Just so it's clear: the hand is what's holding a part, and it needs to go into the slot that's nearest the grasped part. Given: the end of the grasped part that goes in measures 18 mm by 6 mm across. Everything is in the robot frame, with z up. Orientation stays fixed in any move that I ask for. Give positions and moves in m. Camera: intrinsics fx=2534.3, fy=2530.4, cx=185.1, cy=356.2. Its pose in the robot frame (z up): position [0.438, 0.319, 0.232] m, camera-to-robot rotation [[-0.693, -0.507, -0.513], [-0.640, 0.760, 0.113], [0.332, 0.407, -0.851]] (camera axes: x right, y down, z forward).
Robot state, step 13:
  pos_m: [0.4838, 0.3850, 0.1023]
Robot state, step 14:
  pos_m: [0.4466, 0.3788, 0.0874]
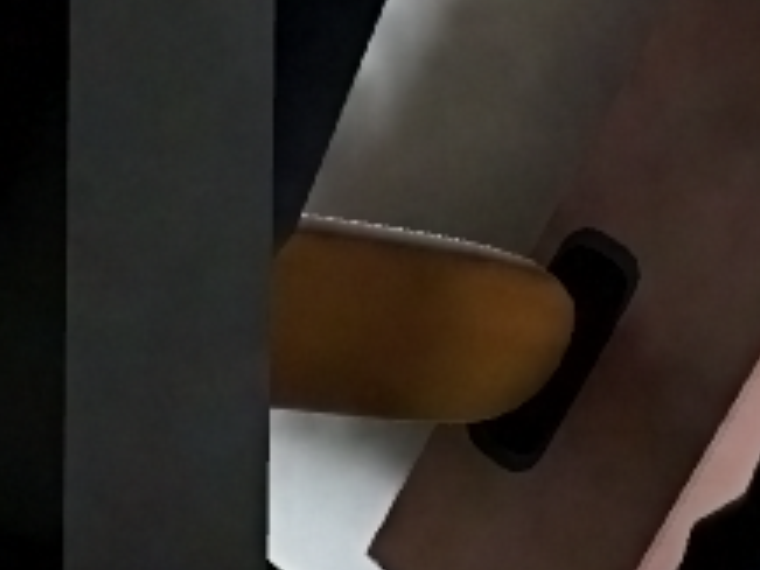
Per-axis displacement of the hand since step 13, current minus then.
[-0.0372, -0.0062, -0.0149]
